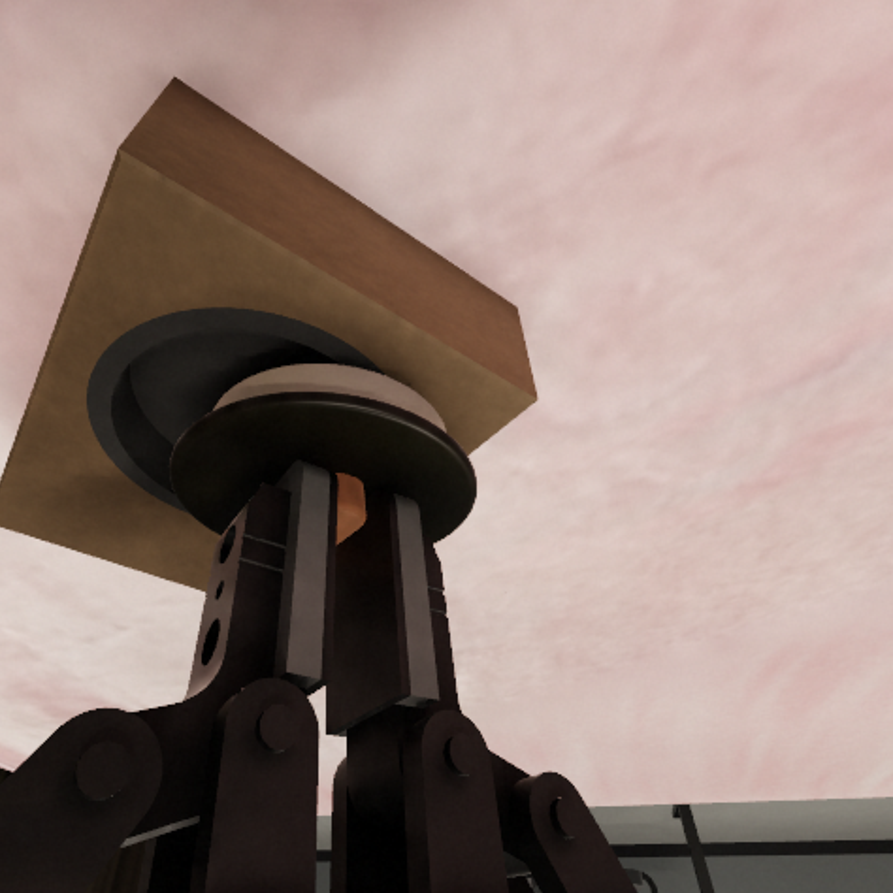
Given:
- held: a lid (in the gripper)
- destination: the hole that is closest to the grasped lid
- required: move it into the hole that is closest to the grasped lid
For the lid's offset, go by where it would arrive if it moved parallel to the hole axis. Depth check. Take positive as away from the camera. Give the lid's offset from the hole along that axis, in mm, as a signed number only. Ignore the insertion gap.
-7.7

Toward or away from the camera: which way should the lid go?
Away from the camera

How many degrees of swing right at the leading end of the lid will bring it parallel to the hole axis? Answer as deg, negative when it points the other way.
1

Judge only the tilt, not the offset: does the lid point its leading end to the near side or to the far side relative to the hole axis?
near side

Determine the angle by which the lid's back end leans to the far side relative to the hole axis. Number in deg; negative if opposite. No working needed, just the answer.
6
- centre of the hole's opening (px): (253, 440)
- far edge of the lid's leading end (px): (314, 501)
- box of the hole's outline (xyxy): [111, 330, 389, 519]
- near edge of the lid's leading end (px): (350, 363)
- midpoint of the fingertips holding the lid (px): (332, 537)
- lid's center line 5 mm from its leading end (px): (327, 463)
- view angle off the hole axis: 49 degrees
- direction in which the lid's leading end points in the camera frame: [0.03, -0.80, 0.59]
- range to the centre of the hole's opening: 13.4 cm
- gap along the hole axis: 4.0 mm
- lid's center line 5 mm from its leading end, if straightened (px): (327, 461)
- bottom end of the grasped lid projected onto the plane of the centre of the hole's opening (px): (331, 429)
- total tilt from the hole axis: 6 degrees
